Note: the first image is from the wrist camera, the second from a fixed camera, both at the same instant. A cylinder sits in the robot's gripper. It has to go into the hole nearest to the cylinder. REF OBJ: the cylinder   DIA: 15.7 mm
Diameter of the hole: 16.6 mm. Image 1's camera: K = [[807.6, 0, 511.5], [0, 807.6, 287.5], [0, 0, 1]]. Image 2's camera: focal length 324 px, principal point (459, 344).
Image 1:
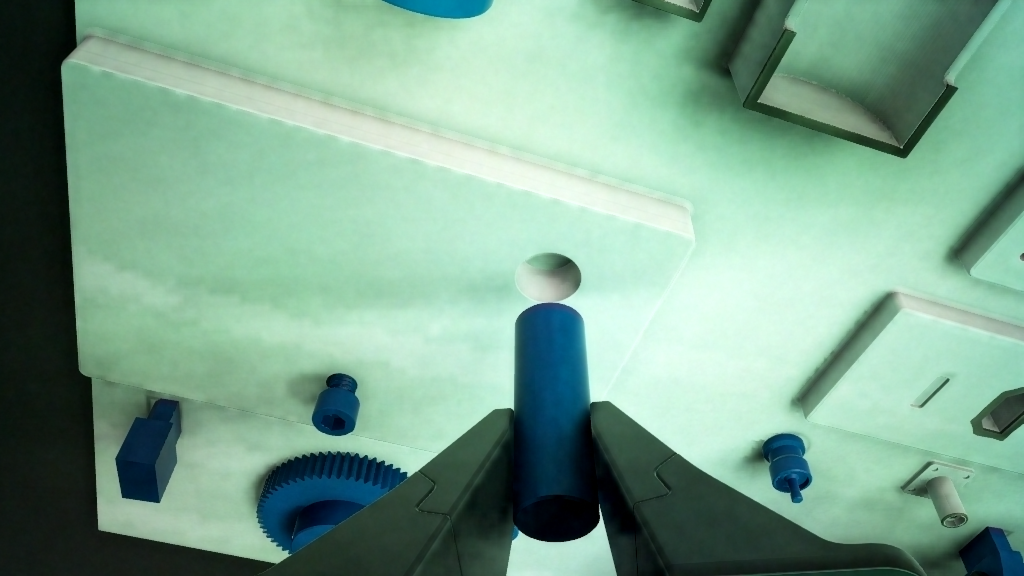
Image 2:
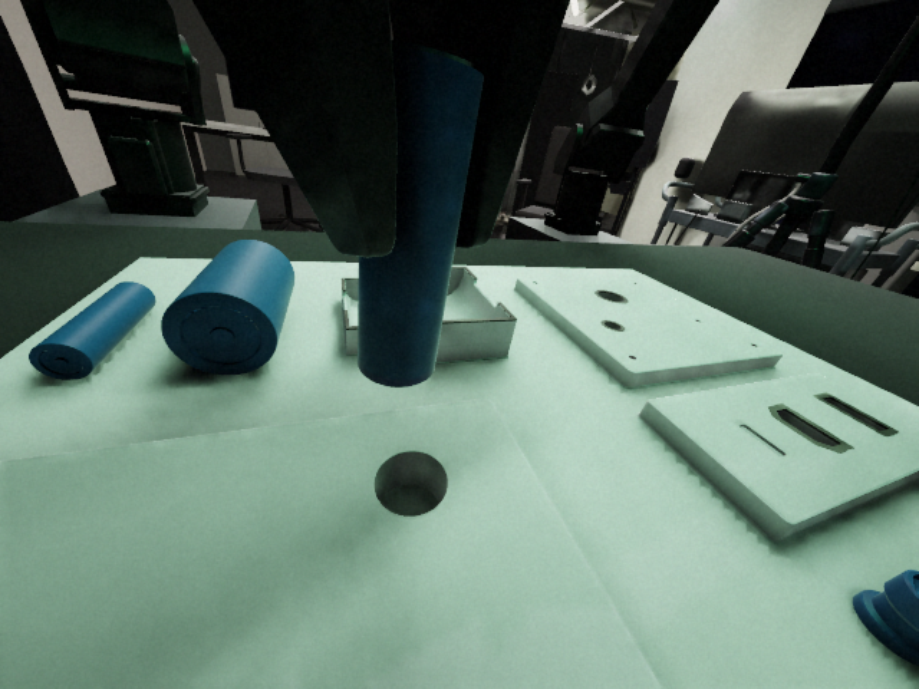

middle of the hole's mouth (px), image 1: (548, 278)
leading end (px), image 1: (549, 326)
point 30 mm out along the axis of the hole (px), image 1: (548, 363)
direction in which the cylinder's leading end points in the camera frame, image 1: [0.01, -0.68, 0.73]
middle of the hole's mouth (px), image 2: (411, 480)
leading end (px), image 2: (397, 364)
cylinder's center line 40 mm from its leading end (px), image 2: (417, 140)
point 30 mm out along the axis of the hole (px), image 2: (421, 379)
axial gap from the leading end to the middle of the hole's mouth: 2.74 cm
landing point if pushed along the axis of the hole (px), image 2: (393, 452)
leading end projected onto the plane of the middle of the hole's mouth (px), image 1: (549, 250)

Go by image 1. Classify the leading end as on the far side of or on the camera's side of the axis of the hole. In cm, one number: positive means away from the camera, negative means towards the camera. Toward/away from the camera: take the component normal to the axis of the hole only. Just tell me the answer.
-0.94

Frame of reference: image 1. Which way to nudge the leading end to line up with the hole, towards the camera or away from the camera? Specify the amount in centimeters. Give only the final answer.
away, 0.94 cm

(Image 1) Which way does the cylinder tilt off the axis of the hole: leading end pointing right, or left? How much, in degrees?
left, 1°

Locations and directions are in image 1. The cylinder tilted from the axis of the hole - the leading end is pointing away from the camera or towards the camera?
towards

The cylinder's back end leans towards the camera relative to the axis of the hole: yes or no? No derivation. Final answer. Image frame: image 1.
no
